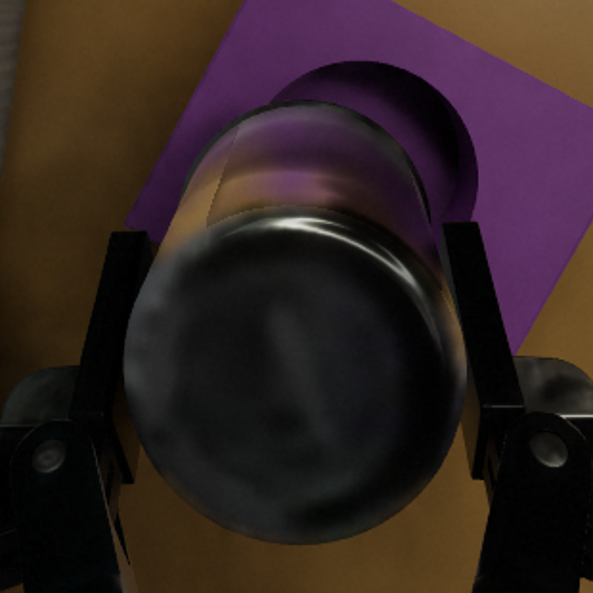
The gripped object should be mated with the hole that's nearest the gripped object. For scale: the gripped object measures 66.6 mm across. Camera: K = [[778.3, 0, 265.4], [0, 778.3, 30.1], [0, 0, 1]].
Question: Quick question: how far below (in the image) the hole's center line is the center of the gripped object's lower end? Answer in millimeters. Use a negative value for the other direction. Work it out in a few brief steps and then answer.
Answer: Leading end at (302, 225), hole at (359, 176)
Gap along the axis ≈ 21.5 mm
Pushed straight in, it lands at (305, 206)
Its miss has a component of 30.1 px down in the image
Scale that way ≈ 3.43 px/mm
Offset = 30.1 / 3.43 = 8.8 mm
Final answer: 8.8
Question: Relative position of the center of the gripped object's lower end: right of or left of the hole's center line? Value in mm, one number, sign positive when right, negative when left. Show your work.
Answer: Leading end at (302, 225), hole at (359, 176)
Gap along the axis ≈ 21.5 mm
Pushed straight in, it lands at (305, 206)
Its miss has a component of 53.9 px left
Scale that way ≈ 3.45 px/mm
Offset = 53.9 / 3.45 = 15.6 mm
Final answer: -15.6
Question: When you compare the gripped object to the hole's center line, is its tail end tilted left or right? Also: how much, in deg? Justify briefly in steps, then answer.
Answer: Leading end at (302, 225)
50 mm back along its center line: (298, 288)
If it were straight, that would be at (293, 290)
The difference has a component of 5.1 px right
At about 4.99 px/mm, that's 5.1 / 4.99 = 1.0 mm
Its tail end leans asin(1.0 / 50) = 1° that way, so its leading end points left
Final answer: 1° right
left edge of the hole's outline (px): (243, 174)
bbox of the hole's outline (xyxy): [244, 60, 477, 292]
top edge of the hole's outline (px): (359, 60)
